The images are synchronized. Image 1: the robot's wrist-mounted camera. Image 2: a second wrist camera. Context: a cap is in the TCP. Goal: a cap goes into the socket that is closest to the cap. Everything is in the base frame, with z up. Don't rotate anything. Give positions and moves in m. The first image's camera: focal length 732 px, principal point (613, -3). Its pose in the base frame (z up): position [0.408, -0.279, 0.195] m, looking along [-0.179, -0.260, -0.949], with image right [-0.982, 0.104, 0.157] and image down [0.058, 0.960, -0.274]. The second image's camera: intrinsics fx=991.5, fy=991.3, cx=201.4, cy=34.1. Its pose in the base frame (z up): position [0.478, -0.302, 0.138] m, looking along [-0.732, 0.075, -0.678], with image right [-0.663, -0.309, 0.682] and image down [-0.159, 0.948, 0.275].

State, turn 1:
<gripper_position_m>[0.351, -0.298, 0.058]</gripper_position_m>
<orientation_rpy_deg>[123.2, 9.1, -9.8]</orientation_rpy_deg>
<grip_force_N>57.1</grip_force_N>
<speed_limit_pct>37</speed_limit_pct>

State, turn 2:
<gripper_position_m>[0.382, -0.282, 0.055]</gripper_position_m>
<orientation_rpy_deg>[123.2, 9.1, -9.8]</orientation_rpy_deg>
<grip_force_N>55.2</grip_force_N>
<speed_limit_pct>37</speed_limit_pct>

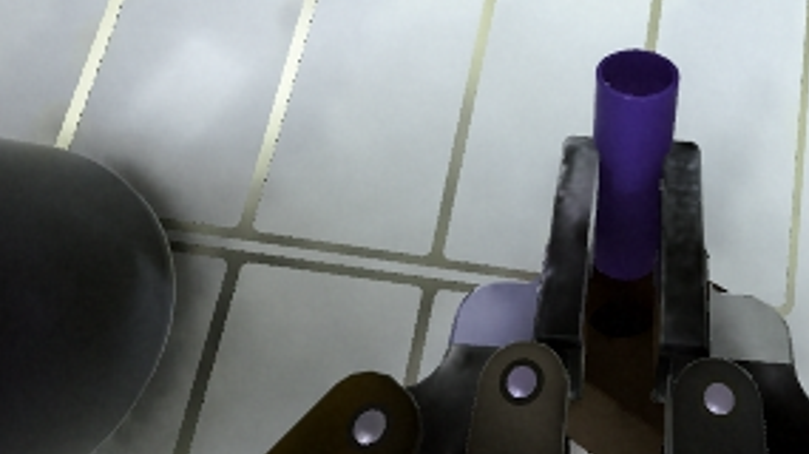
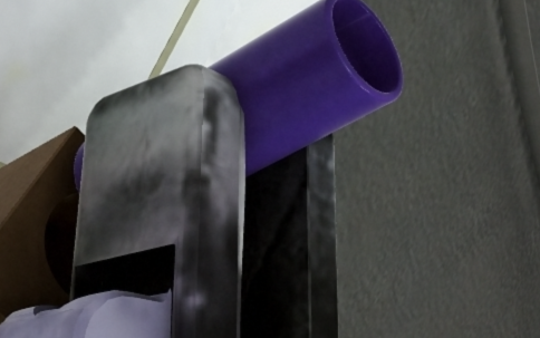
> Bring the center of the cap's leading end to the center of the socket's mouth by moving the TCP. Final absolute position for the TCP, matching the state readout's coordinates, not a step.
[0.384, -0.273, 0.057]
